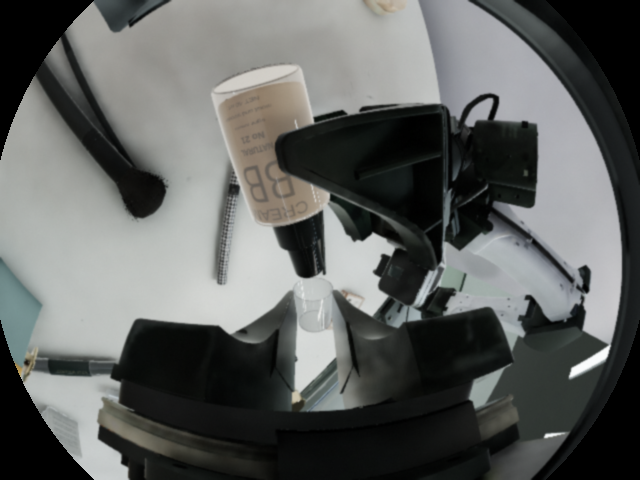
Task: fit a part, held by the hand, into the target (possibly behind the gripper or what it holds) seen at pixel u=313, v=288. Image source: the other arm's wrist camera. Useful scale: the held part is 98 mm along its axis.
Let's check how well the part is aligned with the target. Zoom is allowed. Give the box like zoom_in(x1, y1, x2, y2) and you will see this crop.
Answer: zoom_in(230, 120, 430, 320)
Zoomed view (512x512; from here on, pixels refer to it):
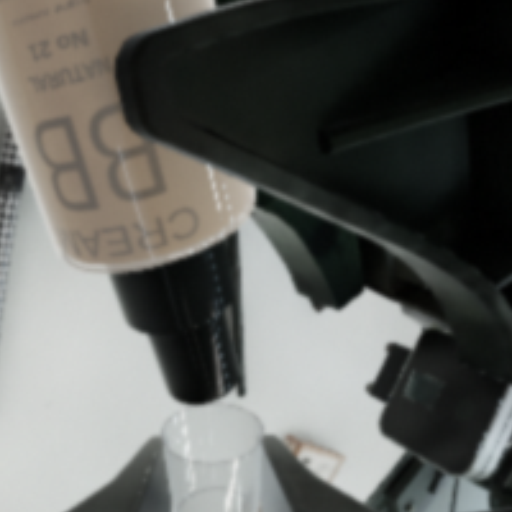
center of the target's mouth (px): (212, 430)
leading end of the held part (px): (204, 381)
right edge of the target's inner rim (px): (261, 428)
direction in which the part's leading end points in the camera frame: [0.21, 0.82, 0.53]
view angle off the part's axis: 51.8 degrees
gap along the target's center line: 11.0 mm
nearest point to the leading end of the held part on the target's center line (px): (210, 388)
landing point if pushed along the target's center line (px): (206, 423)

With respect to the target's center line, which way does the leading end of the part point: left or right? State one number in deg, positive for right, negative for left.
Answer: +11.1

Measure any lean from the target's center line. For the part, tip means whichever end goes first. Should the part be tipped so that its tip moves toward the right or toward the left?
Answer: Its tip should move toward the left.

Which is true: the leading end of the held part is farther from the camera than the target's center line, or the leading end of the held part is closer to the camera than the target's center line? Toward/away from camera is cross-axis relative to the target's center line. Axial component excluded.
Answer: farther

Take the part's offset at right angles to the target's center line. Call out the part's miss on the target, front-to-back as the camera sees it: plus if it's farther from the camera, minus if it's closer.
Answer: +2.9 mm

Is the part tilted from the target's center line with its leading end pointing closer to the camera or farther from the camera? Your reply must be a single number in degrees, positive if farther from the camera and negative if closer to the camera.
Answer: +7.7

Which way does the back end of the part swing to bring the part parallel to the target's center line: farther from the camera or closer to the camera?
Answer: farther

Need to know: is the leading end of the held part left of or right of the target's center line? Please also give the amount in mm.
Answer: 1.2 mm left

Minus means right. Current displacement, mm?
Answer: 1.2 mm
